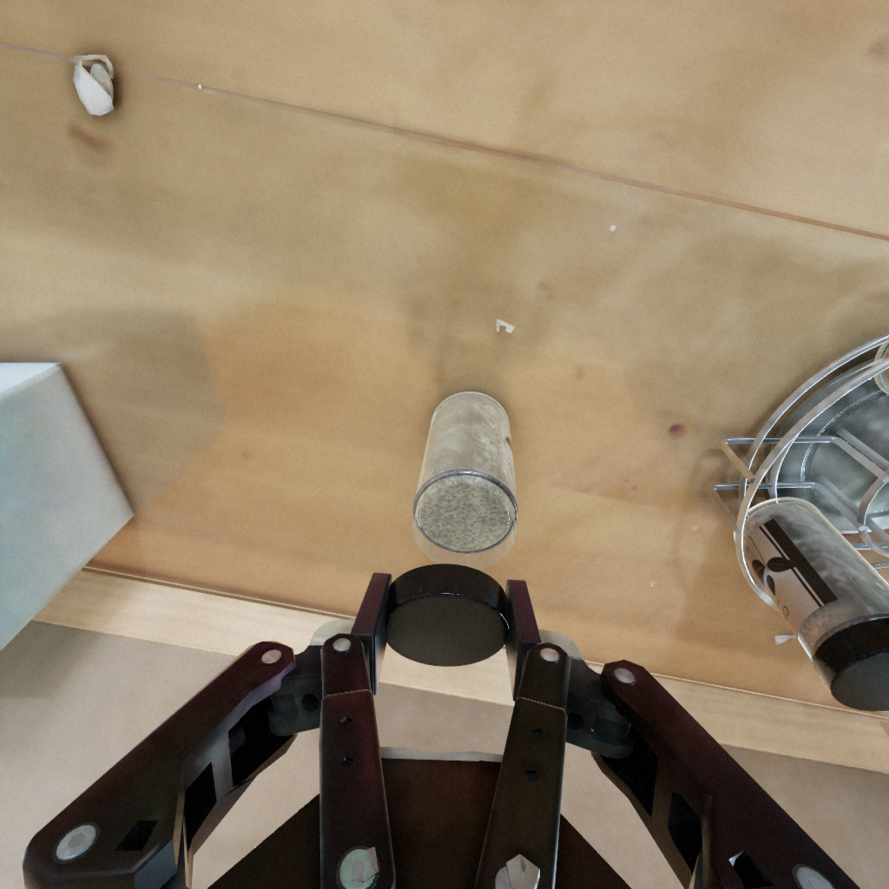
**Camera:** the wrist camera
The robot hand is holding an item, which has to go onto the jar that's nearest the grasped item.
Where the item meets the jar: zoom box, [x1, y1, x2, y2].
[310, 470, 540, 700]
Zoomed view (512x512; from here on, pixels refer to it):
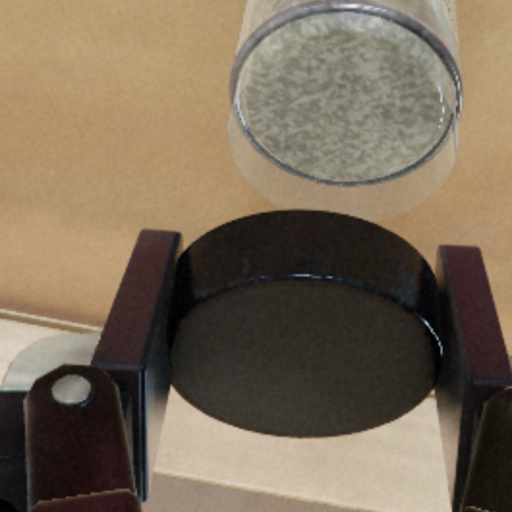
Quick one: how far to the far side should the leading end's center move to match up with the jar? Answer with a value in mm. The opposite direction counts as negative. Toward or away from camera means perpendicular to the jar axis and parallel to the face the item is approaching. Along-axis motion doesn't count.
-16
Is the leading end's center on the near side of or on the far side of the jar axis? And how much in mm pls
Far side, 16 mm
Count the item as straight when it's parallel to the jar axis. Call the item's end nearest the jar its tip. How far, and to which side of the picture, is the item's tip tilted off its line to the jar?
3° to the left
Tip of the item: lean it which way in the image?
Right
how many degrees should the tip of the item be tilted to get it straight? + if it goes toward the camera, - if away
-5°
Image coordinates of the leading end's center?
x=303, y=296
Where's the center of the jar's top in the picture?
x=342, y=141
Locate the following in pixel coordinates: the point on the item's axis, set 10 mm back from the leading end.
x=301, y=351
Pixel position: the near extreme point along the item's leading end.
x=309, y=208
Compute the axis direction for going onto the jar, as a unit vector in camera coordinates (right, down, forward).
[0.08, -0.51, 0.85]
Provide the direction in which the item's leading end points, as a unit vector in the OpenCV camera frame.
[0.03, -0.59, 0.81]
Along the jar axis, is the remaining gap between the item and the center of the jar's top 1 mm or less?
No
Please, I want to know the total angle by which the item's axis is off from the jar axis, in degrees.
6 deg
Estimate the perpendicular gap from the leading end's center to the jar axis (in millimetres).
17 mm
